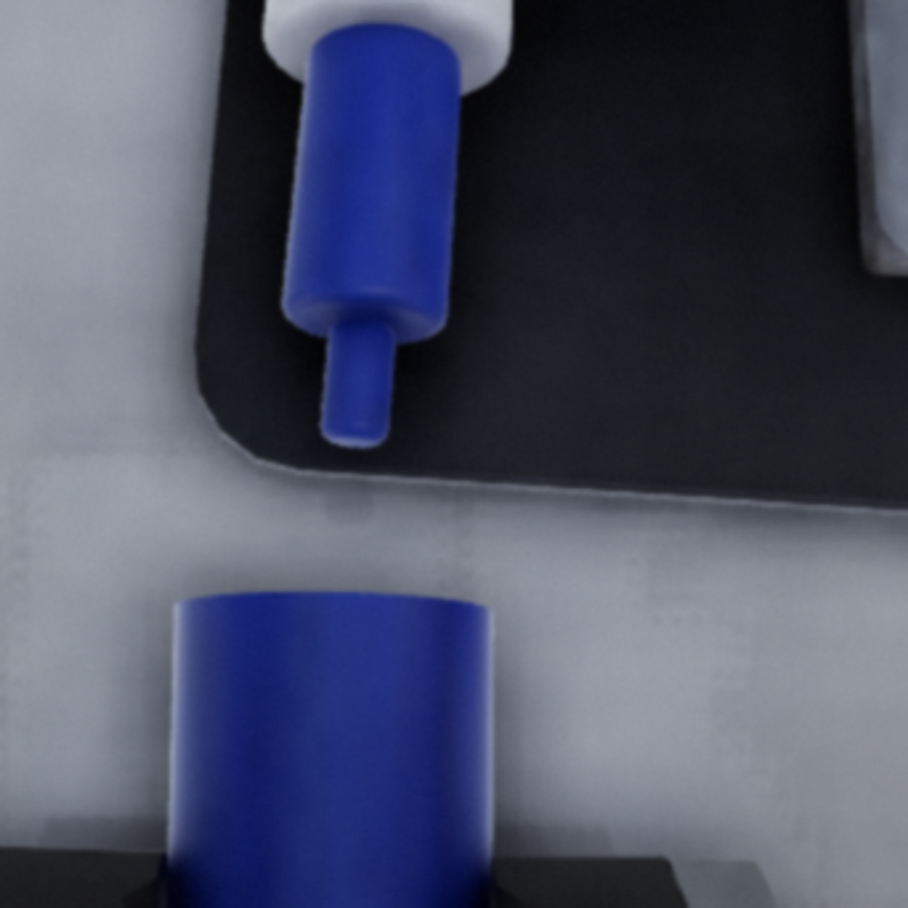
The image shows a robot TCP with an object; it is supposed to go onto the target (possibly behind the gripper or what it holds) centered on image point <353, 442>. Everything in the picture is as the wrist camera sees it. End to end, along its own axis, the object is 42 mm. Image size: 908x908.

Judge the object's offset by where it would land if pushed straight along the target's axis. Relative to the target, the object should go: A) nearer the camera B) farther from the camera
B
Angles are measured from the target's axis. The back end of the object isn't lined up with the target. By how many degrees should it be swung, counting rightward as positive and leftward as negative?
-3.1°
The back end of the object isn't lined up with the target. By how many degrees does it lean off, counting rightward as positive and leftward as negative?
+3.1°
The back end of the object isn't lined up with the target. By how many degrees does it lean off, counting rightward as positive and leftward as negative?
+3.1°
